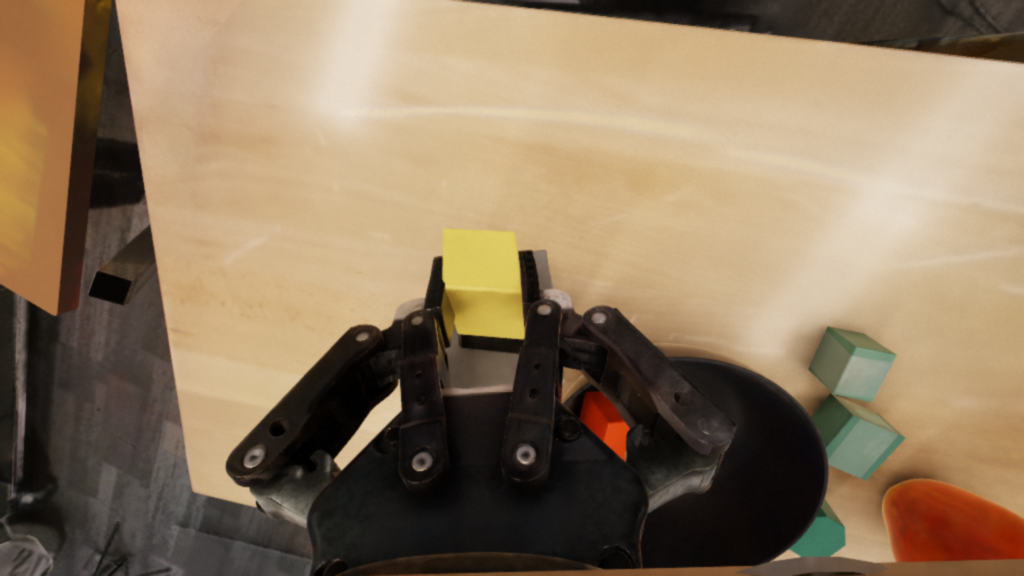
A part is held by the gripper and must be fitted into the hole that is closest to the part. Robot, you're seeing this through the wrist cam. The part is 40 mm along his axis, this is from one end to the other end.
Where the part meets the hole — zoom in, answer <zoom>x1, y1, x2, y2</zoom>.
<zoom>390, 230, 570, 410</zoom>
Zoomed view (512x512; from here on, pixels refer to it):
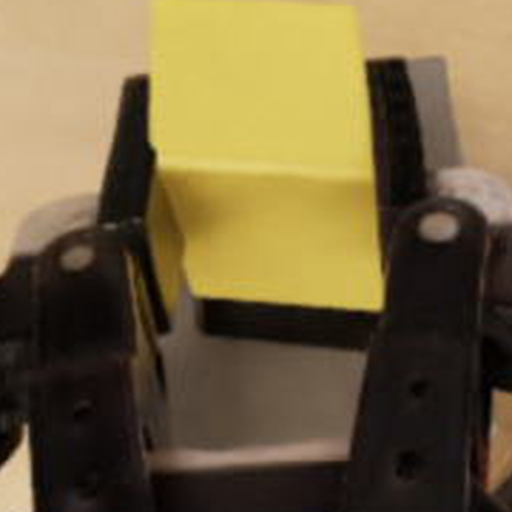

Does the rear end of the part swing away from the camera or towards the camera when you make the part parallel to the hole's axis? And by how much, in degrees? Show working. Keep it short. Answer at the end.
If it were straight, the part would be seen about 22° from end-on
It's seen about 33° from end-on
Its rear end leans 33 - 22 = 11° away from the camera, so its leading end points towards the camera
Answer: towards, 11°

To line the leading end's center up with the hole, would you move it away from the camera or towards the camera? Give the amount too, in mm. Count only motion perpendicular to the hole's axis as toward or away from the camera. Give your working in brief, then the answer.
Leading end at [282, 222], hole at [289, 248]
Gap along the axis ≈ 4.2 mm
Pushed straight in, it lands at [283, 231]
Its miss has a component of 18.0 px away from the camera
Scale that way ≈ 5.29 px/mm
Offset = 18.0 / 5.29 = 3.4 mm
Answer: towards, 3.4 mm
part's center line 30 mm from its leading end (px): [264, 119]
